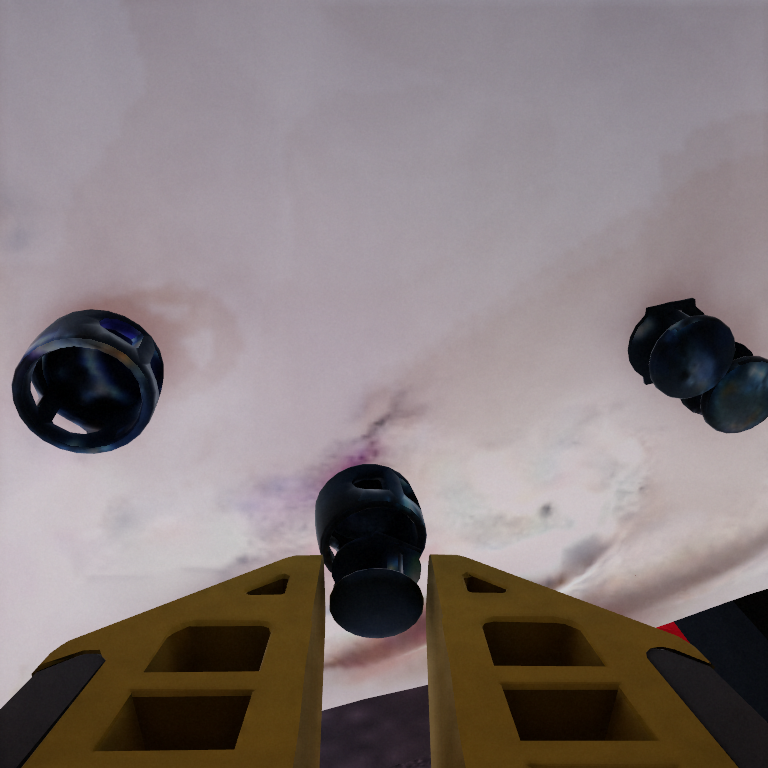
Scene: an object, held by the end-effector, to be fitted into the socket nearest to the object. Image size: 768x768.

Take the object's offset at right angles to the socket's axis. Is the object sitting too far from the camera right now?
Yes
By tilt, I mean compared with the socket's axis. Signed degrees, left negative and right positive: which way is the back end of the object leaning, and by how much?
-10°
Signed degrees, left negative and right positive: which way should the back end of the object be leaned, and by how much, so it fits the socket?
+10°
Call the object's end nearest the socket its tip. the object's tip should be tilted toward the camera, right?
no
